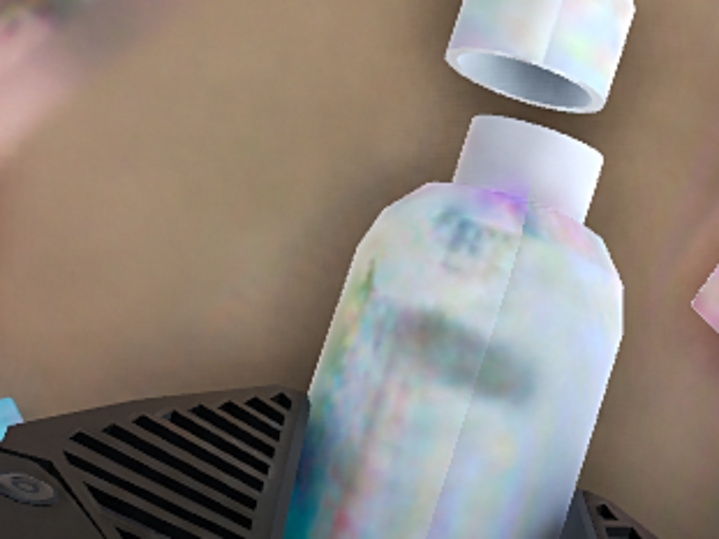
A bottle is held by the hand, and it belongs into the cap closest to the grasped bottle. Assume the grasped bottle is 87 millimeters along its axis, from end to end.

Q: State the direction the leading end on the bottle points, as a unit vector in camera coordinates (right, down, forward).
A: [0.31, -0.94, 0.15]
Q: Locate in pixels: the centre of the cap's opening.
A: [524, 80]
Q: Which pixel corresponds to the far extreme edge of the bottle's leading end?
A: [533, 151]
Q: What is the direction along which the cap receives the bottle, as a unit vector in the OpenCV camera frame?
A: [0.31, -0.93, 0.18]
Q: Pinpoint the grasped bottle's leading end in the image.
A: [537, 139]
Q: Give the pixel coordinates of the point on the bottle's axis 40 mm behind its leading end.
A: [427, 481]
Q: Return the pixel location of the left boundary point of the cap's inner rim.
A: [456, 59]
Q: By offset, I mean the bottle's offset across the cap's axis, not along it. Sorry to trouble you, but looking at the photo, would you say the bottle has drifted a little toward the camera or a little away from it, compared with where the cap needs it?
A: toward
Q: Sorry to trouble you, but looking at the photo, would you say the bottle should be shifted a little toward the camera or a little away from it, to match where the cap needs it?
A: away
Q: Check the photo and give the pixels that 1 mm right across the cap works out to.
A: 8.5
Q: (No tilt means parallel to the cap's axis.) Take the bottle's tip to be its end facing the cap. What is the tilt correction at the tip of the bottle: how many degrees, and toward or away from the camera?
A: 2° away from the camera
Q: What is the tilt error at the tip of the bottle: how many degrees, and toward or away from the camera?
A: 2° toward the camera
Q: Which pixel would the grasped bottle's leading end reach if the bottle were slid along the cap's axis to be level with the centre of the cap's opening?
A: [558, 74]
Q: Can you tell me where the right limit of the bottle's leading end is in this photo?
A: [603, 160]
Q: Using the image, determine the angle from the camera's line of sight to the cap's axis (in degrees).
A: 75 degrees
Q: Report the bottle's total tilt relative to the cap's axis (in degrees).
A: 2 degrees
